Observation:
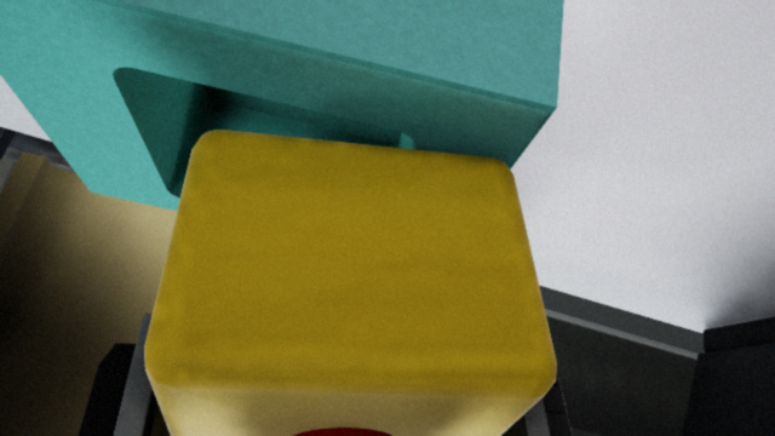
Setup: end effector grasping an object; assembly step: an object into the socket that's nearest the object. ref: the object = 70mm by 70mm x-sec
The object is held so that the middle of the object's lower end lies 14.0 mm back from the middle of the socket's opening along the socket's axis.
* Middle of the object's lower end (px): [343, 228]
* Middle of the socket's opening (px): [271, 172]
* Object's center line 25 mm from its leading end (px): [342, 313]
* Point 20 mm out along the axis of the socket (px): [252, 237]
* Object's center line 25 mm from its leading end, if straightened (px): [322, 320]
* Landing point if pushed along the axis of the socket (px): [354, 181]
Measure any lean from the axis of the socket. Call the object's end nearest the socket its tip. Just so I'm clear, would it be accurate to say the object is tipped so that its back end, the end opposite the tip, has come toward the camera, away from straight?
Yes
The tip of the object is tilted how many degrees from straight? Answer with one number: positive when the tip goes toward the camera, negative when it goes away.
-16°
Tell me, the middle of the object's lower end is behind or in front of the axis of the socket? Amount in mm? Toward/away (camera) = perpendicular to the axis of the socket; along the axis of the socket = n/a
7.8 mm in front
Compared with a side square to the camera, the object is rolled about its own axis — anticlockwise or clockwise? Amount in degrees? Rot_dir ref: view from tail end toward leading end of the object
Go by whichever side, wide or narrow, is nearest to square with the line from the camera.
7° clockwise
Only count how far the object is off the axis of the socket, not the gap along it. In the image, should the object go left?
Yes
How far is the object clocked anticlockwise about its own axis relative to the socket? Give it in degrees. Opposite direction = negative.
-1
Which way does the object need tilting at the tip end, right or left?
Right
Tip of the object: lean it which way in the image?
Right
